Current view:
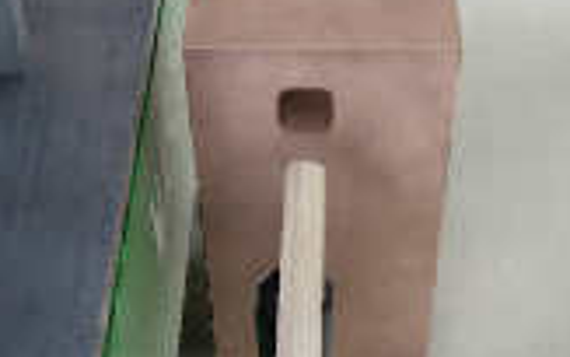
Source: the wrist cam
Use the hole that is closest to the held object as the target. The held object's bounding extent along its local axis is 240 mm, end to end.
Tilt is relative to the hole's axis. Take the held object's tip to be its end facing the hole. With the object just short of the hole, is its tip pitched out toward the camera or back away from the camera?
Back away from the camera

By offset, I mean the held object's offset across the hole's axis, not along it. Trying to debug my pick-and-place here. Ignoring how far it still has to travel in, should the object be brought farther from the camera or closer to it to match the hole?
Closer

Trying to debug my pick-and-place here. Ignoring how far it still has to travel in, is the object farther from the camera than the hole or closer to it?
Farther

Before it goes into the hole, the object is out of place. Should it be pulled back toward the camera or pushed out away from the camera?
Pulled back
